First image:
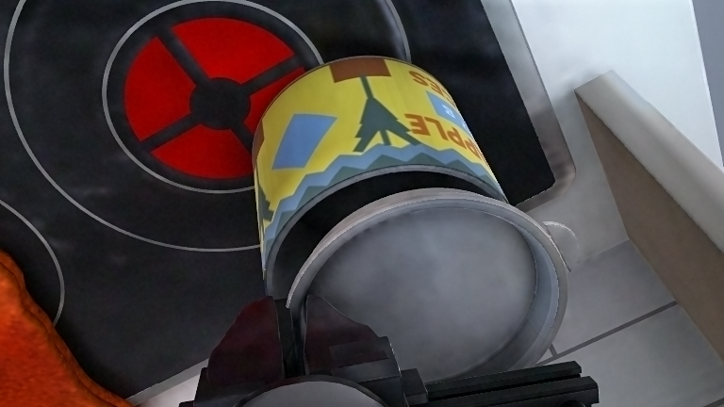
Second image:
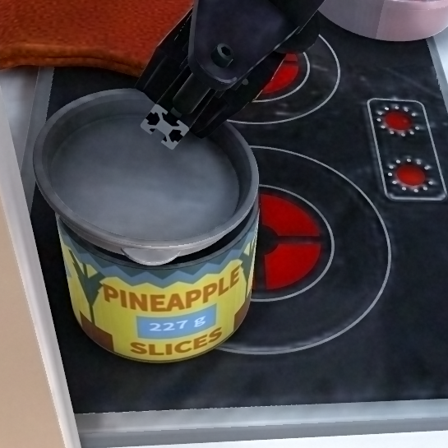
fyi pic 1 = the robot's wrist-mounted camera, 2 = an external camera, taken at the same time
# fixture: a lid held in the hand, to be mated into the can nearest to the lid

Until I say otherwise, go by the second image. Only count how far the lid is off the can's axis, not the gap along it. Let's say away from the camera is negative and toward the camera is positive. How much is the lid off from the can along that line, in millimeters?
+3.2 mm
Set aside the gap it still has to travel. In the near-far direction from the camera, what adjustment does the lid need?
Move it farther from the camera.
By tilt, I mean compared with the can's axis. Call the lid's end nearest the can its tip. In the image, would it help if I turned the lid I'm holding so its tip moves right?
Yes
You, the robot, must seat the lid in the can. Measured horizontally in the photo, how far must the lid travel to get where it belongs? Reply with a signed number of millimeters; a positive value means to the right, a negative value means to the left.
+3.5 mm
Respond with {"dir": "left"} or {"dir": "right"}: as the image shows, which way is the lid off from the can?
{"dir": "left"}
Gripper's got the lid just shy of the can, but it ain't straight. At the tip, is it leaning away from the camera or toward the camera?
Away
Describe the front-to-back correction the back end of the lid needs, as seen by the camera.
Leaning away from the camera
